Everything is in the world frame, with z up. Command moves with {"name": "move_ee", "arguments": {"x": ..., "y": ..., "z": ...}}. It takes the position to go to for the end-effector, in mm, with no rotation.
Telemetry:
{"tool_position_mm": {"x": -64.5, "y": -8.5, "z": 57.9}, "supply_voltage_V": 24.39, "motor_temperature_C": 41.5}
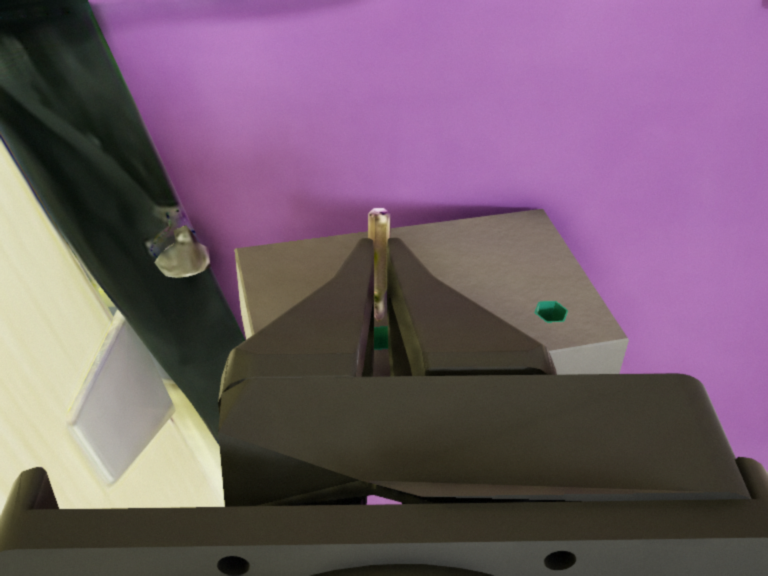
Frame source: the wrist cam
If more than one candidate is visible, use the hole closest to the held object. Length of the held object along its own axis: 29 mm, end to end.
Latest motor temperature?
41.5 C
